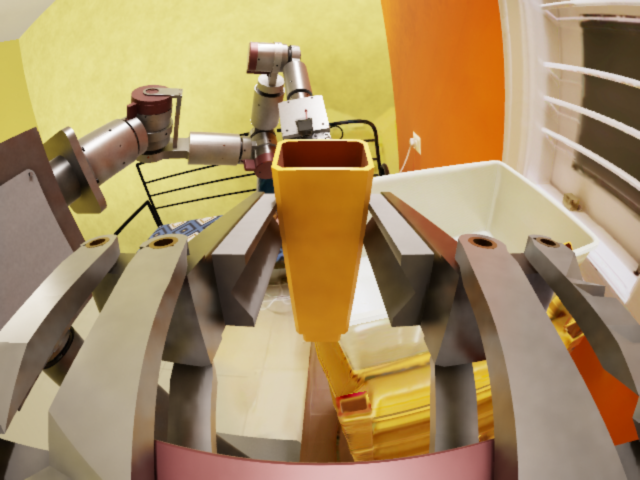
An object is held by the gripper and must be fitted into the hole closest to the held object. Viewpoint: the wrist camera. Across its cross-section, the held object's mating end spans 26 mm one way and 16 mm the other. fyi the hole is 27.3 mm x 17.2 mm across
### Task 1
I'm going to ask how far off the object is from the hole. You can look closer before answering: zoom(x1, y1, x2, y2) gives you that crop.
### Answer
zoom(200, 190, 450, 440)
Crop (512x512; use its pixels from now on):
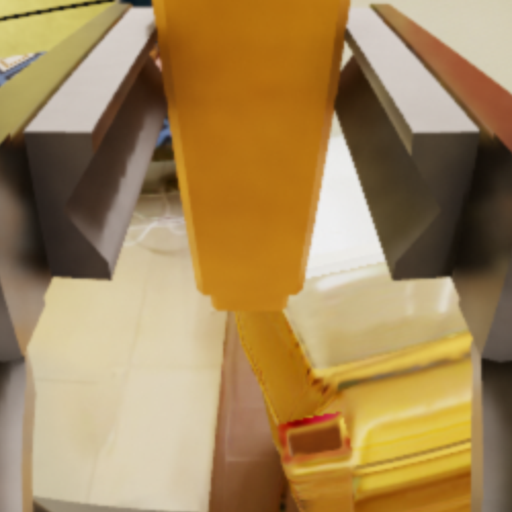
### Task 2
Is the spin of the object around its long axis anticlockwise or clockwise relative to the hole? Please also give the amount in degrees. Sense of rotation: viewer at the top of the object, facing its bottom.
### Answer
6° clockwise
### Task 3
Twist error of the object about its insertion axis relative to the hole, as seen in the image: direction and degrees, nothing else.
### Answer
clockwise 6°
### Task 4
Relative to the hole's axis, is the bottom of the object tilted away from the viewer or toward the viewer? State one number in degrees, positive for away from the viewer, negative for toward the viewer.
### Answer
15
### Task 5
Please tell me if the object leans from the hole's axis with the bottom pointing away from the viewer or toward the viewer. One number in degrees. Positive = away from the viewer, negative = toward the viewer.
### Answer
15
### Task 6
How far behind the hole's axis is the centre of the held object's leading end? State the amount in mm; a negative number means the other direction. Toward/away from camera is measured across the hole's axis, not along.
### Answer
7
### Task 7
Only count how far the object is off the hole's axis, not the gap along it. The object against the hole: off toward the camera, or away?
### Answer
away
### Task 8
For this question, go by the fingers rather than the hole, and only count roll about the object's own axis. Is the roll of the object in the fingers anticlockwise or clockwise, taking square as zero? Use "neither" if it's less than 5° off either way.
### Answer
neither
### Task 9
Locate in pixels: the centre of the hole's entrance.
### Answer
[314, 438]
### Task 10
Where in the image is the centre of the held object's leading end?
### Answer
[249, 290]
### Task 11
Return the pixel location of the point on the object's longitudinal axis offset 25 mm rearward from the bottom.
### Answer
[249, 257]
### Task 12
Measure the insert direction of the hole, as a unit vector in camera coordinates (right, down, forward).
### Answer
[0.16, 0.83, 0.54]
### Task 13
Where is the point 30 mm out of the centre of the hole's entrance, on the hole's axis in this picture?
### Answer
[310, 414]
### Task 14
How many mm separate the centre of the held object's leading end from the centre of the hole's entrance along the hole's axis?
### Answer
Can't tell exactly from this far: roughly 105 to 137 mm. A closer look would help.
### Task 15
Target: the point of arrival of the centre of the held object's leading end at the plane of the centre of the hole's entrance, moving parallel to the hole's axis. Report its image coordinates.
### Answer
[287, 432]
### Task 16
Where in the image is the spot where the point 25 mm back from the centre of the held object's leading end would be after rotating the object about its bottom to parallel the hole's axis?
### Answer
[237, 243]
